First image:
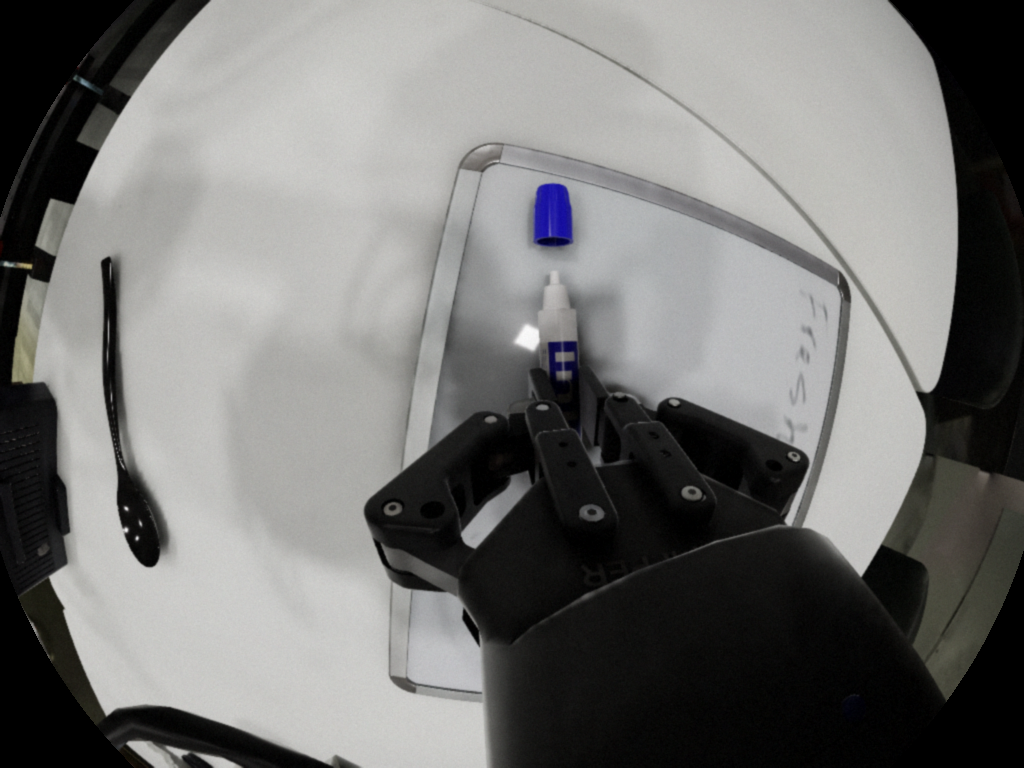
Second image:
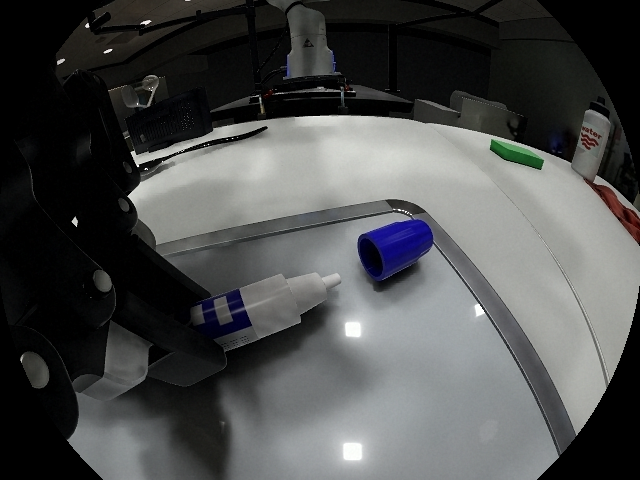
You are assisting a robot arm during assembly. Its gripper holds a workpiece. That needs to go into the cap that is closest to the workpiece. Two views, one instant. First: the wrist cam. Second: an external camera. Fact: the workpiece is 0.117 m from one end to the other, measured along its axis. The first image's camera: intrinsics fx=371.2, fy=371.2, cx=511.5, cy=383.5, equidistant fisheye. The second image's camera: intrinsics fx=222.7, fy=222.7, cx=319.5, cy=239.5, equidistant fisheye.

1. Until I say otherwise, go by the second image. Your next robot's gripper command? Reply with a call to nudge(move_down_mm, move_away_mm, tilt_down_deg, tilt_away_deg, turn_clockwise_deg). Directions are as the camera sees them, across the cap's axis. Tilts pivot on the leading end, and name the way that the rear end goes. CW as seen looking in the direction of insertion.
nudge(-2.4, -2.0, -1, 4, 0)
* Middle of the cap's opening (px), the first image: [553, 241]
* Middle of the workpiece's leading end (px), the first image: [554, 271]
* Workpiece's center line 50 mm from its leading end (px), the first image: [560, 380]
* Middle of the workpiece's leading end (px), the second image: [338, 278]
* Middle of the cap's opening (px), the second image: [370, 257]
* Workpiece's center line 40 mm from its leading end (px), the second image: [228, 320]
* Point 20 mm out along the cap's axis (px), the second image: [320, 278]
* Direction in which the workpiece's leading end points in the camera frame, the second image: [0.89, -0.30, 0.34]
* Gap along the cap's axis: 13.7 mm
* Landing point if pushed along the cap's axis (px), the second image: [370, 264]
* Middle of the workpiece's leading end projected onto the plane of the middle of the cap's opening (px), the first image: [553, 243]
